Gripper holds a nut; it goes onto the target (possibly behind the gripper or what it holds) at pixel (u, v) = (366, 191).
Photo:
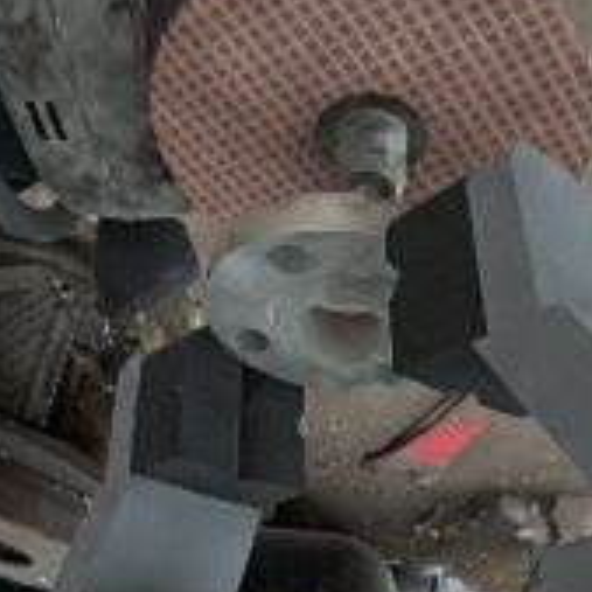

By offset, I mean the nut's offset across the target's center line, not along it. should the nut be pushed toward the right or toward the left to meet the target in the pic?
toward the right
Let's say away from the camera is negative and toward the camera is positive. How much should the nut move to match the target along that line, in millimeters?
-4 mm
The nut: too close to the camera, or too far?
Too close
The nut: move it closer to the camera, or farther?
Farther
